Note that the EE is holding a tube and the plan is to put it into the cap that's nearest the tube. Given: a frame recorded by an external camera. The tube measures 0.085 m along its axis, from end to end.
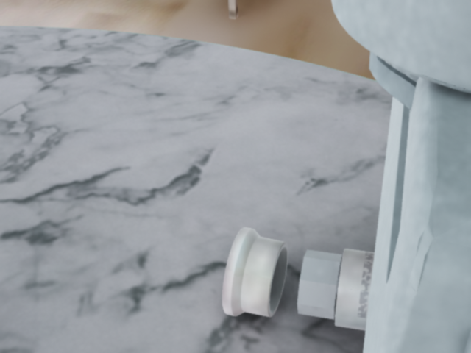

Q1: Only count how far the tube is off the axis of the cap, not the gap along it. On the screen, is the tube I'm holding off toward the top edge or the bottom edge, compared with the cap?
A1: top
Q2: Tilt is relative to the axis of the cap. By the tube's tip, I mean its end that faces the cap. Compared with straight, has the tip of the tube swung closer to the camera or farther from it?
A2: closer
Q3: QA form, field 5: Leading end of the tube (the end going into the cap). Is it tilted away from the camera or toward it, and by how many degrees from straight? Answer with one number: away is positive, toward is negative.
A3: -3°
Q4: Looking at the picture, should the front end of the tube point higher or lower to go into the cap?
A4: higher
